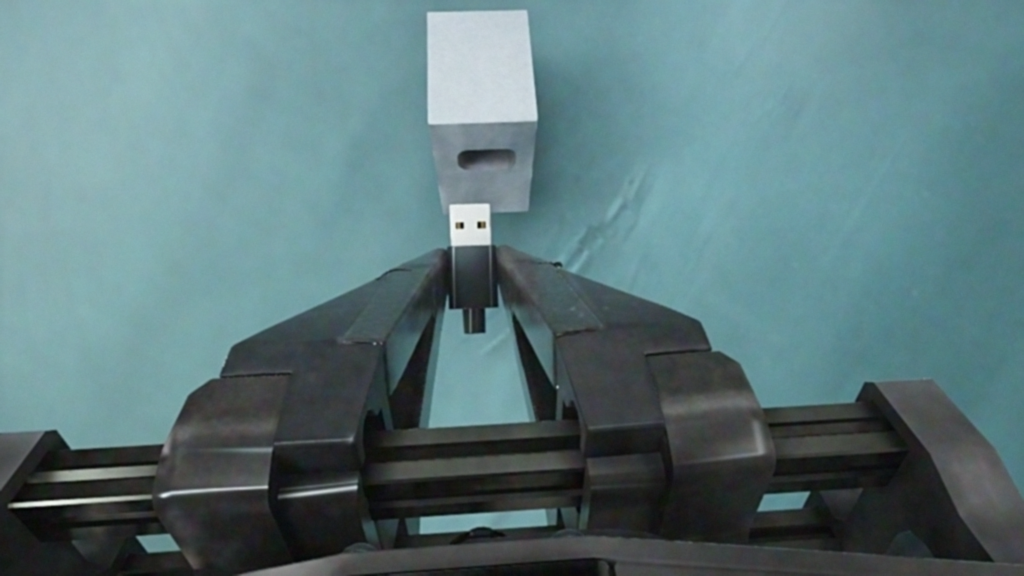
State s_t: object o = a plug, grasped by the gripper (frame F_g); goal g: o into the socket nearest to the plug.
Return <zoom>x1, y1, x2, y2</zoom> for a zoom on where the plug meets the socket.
<zoom>330, 70, 590, 330</zoom>
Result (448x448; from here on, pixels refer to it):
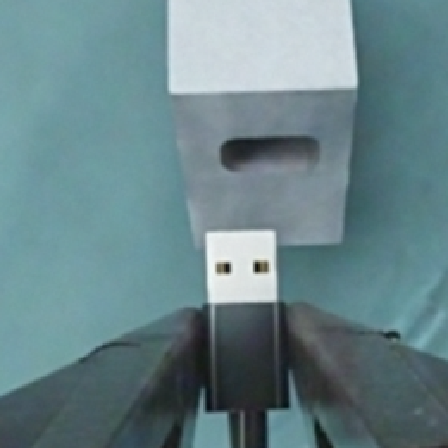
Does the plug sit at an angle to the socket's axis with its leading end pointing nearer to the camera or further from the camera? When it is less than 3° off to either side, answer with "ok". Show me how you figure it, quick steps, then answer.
If it were straight, the plug would be seen about 59° from end-on
It's seen about 78° from end-on
Its back end leans 78 - 59 = 19° further from the camera, so its leading end points nearer to the camera
=> nearer
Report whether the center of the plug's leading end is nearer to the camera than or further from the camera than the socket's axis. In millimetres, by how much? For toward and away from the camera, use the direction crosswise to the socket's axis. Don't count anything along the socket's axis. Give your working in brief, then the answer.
Leading end at (241, 234), socket at (270, 154)
Gap along the axis ≈ 13.9 mm
Pushed straight in, it lands at (238, 165)
Its miss has a component of 9.8 px further from the camera
Scale that way ≈ 3.43 px/mm
Offset = 9.8 / 3.43 = 2.9 mm
=> 2.9 mm further
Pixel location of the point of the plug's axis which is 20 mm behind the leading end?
(245, 352)
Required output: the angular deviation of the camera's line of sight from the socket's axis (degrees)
54
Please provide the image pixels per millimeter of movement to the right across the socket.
5.8
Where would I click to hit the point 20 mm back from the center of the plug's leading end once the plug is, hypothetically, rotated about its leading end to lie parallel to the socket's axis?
(245, 342)
